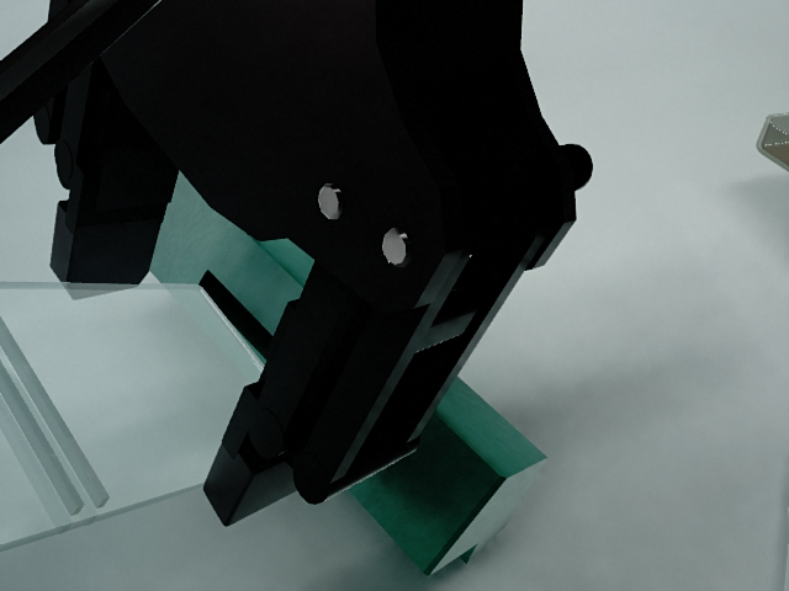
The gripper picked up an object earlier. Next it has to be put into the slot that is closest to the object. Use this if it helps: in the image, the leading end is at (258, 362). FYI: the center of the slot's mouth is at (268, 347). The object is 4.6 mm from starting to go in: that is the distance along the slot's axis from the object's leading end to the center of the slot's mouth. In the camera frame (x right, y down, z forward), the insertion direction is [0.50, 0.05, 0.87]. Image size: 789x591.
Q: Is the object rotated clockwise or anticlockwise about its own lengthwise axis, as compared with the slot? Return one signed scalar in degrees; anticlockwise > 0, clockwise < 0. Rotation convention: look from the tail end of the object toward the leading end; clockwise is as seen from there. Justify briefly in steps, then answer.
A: Across its leading end, its midline runs from (198, 286) to (326, 448)
Matched to the slot, that would run from (194, 293) to (331, 440)
So it's rolled about 5° clockwise
Final answer: -5
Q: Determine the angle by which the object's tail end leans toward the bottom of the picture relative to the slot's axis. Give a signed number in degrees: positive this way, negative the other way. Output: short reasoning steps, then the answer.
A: Leading end at (258, 362)
50 mm back along its center line: (45, 388)
If it were straight, that would be at (51, 373)
The difference has a component of 15.1 px toward the bottom of the picture
At about 6.22 px/mm, that's 15.1 / 6.22 = 2.4 mm
Its tail end leans asin(2.4 / 50) = 3° that way, so its leading end points toward the top of the picture
Final answer: 3
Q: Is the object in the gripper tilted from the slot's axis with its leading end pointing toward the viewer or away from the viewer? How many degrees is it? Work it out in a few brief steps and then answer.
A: Leading end at (258, 362)
50 mm back along its center line: (45, 388)
If it were straight, that would be at (51, 373)
The difference has a component of 7.2 px away from the viewer
At about 3.85 px/mm, that's 7.2 / 3.85 = 1.9 mm
Its tail end leans asin(1.9 / 50) = 2° that way, so its leading end points toward the viewer
Final answer: toward, 2°
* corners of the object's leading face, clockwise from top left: (200, 283), (328, 445), (324, 451), (197, 289)
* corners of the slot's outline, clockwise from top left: (207, 268), (352, 418), (339, 438), (196, 286)
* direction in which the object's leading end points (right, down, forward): [0.53, 0.00, 0.85]
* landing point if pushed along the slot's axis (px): (272, 361)
